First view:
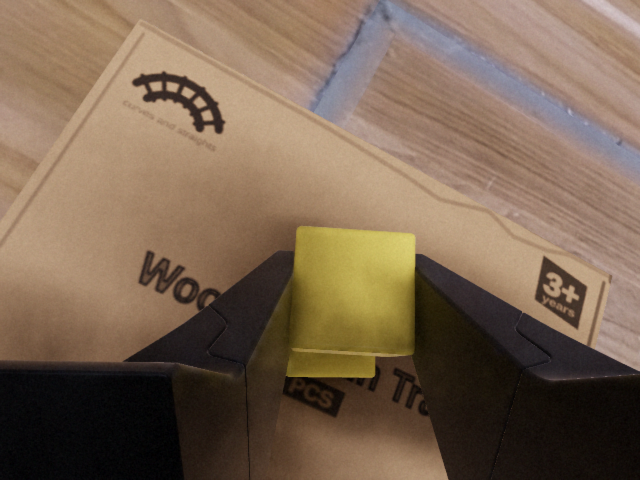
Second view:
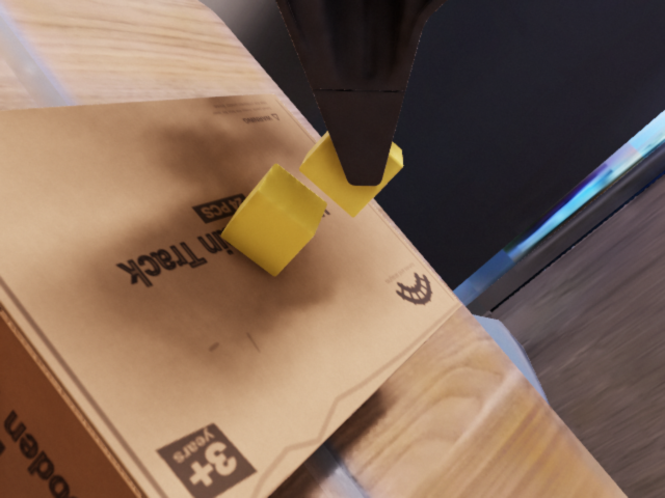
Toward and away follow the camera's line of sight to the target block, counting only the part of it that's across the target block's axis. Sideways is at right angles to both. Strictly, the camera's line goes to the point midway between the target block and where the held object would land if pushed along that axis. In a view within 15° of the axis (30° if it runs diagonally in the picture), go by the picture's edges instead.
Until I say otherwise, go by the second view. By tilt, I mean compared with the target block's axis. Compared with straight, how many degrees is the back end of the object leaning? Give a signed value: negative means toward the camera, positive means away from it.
+12°
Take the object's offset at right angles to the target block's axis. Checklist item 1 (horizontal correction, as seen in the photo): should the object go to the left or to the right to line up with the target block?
Left
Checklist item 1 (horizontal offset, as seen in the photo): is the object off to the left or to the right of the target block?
Right
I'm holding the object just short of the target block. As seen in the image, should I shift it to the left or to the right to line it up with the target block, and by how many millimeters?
To the left, 6.3 mm
